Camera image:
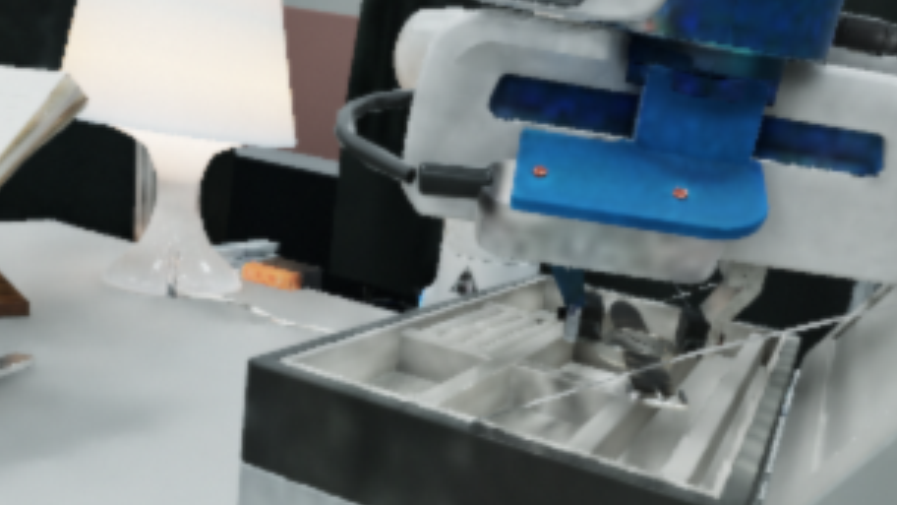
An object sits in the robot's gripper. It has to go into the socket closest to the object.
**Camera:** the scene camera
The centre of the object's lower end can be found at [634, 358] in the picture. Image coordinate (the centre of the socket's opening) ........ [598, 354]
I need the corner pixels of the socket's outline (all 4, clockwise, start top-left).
[520, 358], [576, 328], [665, 350], [625, 387]
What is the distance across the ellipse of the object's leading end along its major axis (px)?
80 px
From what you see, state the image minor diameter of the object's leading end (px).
23 px
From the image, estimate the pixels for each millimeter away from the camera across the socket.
0.6
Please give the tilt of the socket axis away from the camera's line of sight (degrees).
74 degrees
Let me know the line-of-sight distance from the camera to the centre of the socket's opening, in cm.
33.4 cm
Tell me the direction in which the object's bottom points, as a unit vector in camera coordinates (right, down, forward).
[-0.16, 0.95, 0.27]
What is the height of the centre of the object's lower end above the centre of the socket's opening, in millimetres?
2.9 mm
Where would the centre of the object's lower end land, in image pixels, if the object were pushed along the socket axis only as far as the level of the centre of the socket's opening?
[633, 365]
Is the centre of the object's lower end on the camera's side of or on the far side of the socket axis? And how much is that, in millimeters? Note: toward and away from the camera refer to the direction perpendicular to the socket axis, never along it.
Can't tell exactly from this view: somewhere between 16.0 mm to the camera's side and 4.0 mm to the far side. I'd look again from closer, or from another side.
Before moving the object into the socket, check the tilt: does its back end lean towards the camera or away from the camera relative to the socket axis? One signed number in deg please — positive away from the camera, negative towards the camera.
-1
